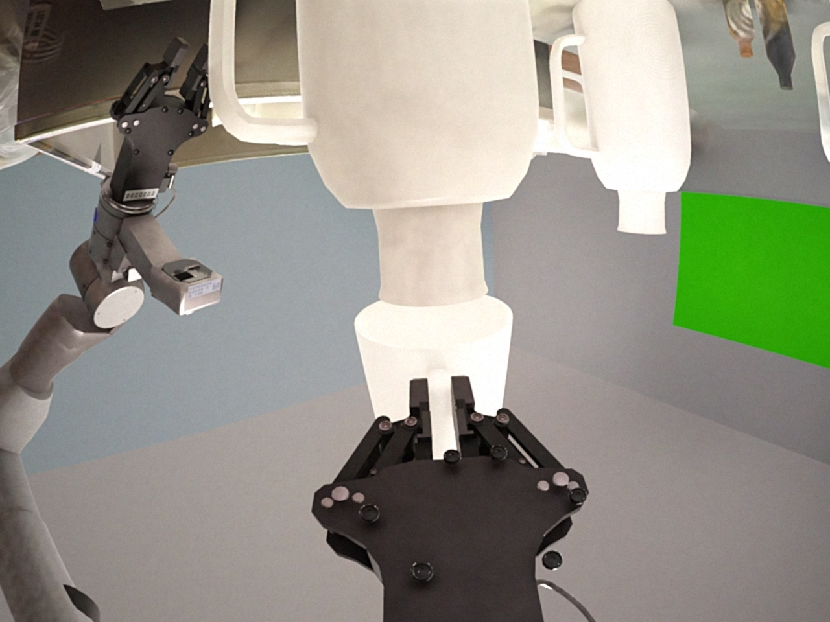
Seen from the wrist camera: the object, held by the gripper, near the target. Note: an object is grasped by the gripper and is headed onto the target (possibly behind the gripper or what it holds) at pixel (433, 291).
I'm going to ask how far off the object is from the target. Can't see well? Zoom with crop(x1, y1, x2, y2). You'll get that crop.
crop(310, 230, 550, 470)
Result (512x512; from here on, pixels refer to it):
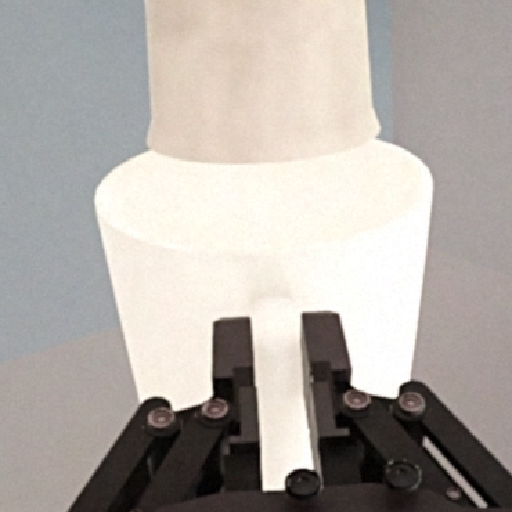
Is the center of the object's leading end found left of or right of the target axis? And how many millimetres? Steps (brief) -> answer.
Leading end at [263, 179], target at [262, 131]
Gap along the axis ≈ 13.7 mm
Pushed straight on, it lands at [260, 130]
Its miss has a component of 2.6 px left
Scale that way ≈ 3.76 px/mm
Offset = 2.6 / 3.76 = 0.7 mm
=> left, 0.7 mm
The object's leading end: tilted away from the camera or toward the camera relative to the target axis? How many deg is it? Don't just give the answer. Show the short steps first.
Leading end at [263, 179]
50 mm back along its center line: [271, 337]
If it were straight, that would be at [272, 343]
The difference has a component of 5.3 px away from the camera
At about 1.6 px/mm, that's 5.3 / 1.6 = 3.3 mm
Its rear end leans asin(3.3 / 50) = 4° that way, so its leading end points toward the camera
=> toward, 4°
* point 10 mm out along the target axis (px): [264, 167]
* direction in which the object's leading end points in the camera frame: [-0.07, -0.93, -0.35]
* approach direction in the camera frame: [-0.07, -0.96, -0.29]
